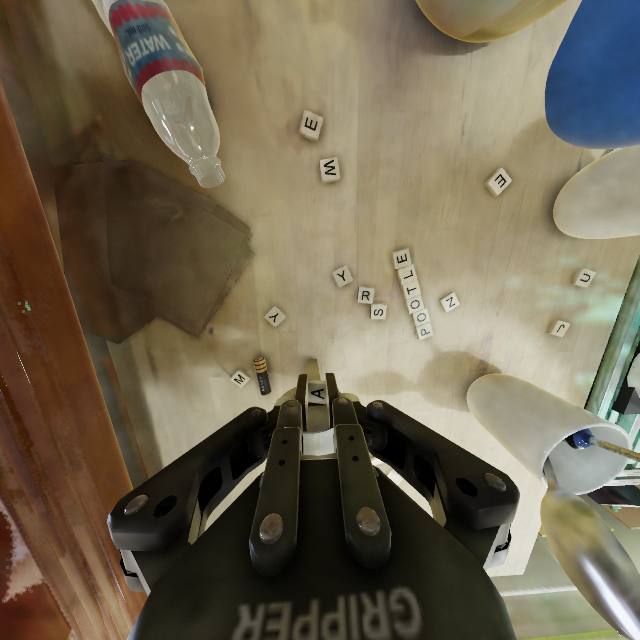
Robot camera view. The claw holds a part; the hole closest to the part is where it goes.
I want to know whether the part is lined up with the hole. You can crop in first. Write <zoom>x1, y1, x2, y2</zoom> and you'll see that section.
<zoom>270, 320, 370, 420</zoom>
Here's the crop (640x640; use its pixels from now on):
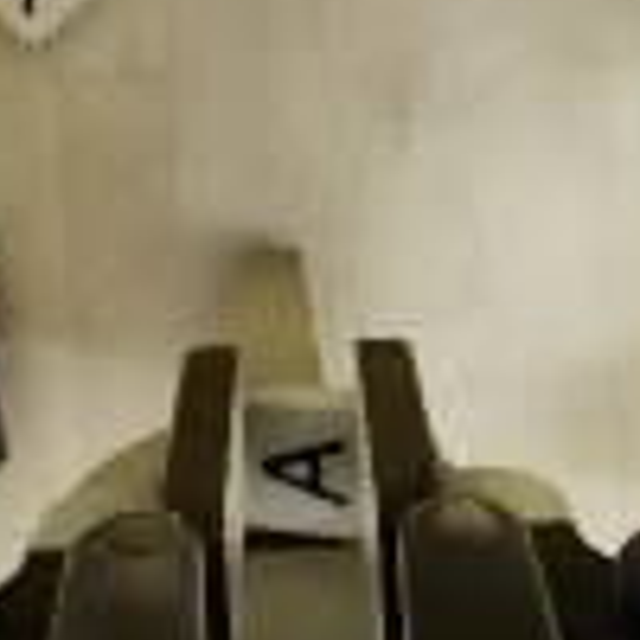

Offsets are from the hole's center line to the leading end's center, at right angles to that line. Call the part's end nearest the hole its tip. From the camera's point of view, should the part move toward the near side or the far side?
Toward the far side.

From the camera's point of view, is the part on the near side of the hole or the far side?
The near side.

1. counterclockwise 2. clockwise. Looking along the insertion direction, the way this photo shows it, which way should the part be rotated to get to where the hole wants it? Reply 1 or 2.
1

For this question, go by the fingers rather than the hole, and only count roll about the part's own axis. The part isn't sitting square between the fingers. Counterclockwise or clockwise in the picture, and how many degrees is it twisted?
Clockwise, 12.6°

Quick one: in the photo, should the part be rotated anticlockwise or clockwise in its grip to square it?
It should be rotated anticlockwise in its grip.

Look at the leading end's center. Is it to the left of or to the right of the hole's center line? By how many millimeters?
Right, 5 mm

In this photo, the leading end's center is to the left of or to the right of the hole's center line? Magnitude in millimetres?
Right, 5 mm

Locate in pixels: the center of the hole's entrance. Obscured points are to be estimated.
(266, 534)

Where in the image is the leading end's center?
(306, 524)

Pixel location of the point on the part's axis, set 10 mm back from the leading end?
(304, 458)

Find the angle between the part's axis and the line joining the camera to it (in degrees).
50.6°

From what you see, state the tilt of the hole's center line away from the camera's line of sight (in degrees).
52.3°

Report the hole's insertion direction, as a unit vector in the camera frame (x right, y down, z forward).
[0.03, 0.97, 0.24]

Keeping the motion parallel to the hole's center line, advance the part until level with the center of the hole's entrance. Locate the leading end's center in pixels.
(307, 548)

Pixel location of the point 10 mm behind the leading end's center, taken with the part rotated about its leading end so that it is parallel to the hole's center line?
(304, 456)
